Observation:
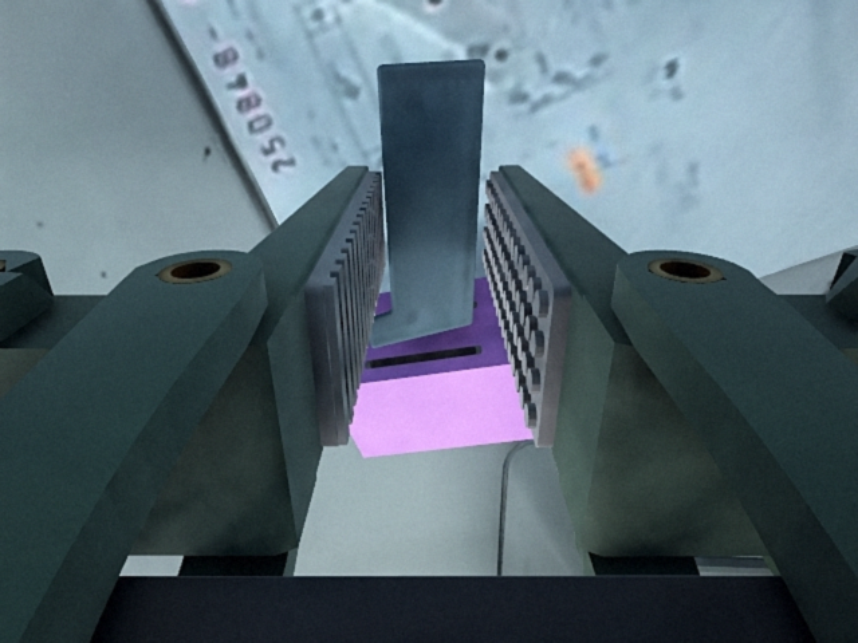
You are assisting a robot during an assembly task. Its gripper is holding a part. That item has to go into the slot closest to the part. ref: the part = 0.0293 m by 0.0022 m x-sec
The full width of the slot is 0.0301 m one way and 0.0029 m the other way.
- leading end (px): (422, 335)
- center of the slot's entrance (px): (422, 357)
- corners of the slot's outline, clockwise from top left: (370, 360), (475, 346), (476, 354), (369, 368)
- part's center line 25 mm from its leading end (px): (425, 248)
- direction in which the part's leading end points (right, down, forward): [-0.03, 0.84, 0.55]
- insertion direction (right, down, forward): [0.19, 0.68, 0.71]
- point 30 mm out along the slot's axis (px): (397, 278)
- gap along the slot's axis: 10.7 mm
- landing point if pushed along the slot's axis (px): (430, 361)
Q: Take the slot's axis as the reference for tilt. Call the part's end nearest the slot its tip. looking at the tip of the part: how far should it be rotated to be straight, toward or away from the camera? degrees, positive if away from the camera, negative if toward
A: +10°
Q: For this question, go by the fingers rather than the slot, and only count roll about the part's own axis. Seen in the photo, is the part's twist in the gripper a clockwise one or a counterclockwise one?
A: It's a counterclockwise twist.
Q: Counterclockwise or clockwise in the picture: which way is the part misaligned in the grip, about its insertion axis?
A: counterclockwise
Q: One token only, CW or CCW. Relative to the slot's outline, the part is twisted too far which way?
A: CCW
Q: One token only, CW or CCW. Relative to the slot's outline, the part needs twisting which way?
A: CW
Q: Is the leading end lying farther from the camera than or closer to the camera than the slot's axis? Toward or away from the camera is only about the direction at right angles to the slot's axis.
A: closer
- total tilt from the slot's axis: 19°
